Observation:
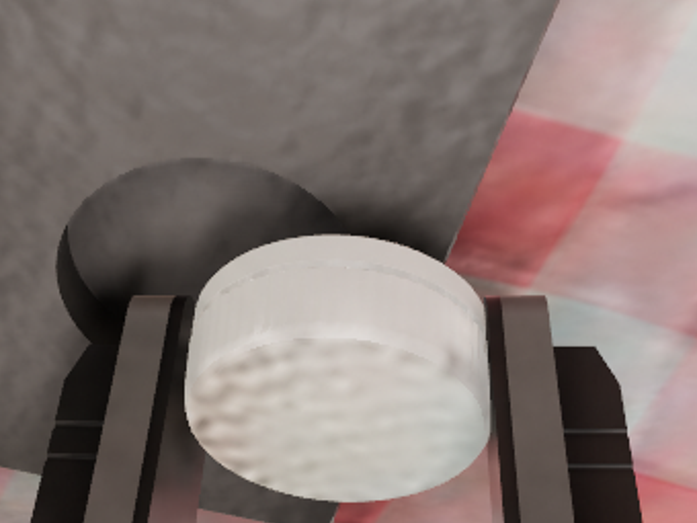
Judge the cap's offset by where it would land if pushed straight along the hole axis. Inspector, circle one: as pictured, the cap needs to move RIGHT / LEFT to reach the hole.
Left
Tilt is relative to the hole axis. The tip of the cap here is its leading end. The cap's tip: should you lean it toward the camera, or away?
away
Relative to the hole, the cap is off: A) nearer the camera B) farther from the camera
A
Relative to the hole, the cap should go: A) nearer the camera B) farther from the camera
B
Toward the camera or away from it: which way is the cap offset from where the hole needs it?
Toward
